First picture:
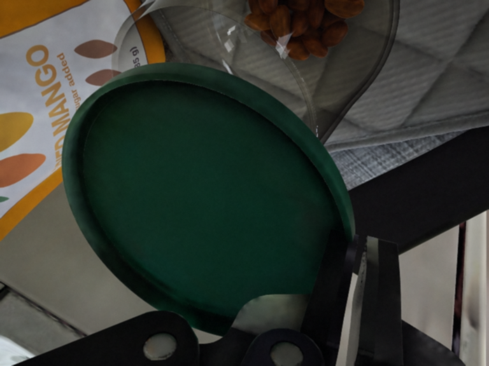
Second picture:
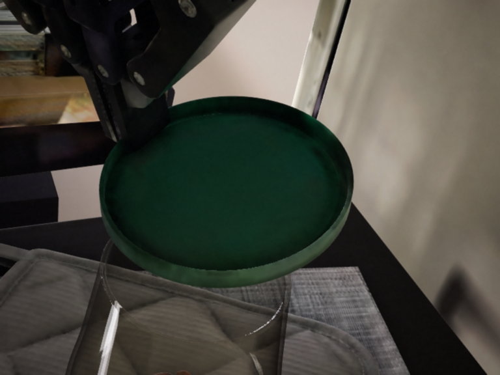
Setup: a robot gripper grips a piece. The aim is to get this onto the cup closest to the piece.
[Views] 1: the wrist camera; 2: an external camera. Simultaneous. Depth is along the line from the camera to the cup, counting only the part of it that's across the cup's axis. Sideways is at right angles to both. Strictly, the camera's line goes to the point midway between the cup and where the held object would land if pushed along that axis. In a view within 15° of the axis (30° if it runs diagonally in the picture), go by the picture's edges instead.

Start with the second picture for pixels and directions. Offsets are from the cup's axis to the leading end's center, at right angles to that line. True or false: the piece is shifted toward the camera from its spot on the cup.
False
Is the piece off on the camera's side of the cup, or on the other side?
the other side
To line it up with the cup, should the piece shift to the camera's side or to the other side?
the camera's side
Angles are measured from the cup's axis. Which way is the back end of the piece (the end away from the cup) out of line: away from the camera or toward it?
Toward it
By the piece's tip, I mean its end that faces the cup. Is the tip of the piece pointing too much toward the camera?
No
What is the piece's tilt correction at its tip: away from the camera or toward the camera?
The tip needs 8.5° toward the camera.
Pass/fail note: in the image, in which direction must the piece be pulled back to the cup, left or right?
Left
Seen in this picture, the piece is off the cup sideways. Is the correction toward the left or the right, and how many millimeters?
Toward the left, 4.4 mm
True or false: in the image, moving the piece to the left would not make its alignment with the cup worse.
True
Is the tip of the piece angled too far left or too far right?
Too far right
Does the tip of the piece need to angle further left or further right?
Further left
